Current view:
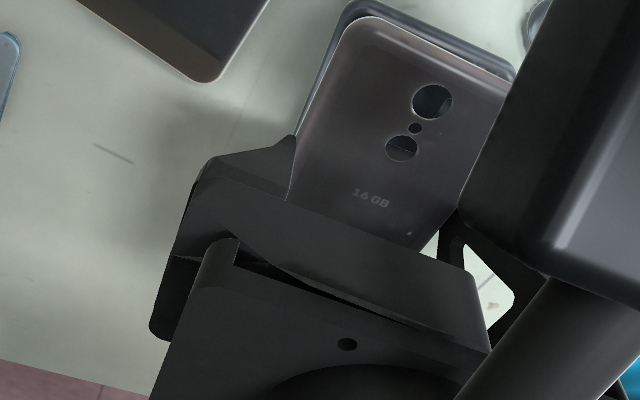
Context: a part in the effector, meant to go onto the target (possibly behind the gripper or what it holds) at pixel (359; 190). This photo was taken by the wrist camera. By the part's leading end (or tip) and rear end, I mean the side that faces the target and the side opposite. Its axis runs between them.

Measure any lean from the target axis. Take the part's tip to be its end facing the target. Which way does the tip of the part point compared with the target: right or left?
Right

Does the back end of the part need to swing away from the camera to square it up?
No

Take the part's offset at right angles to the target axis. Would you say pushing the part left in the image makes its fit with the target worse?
Yes

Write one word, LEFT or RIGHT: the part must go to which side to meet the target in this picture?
RIGHT

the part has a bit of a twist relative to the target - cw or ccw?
cw

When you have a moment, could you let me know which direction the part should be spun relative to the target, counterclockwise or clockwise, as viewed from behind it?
Counterclockwise
